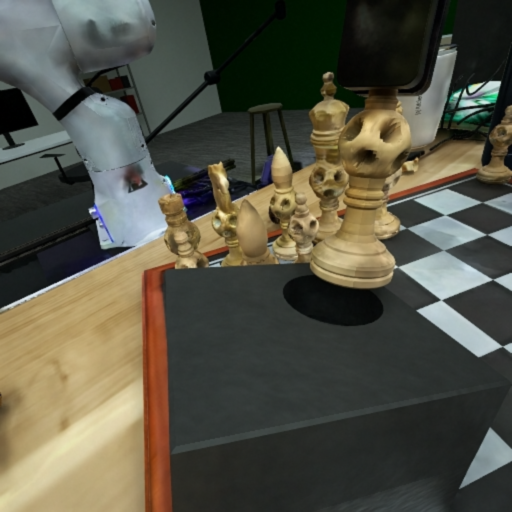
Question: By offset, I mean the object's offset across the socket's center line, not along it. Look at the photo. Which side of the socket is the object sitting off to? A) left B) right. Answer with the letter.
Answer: B
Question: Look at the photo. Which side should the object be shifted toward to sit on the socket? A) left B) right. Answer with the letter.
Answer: A
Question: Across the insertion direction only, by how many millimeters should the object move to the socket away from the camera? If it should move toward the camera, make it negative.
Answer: -8.9 mm
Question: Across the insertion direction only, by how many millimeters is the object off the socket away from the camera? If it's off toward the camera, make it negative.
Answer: +8.9 mm
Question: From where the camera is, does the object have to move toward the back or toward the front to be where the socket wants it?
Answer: front
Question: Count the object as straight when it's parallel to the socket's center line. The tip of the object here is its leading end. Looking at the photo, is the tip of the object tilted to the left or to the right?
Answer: To the right.
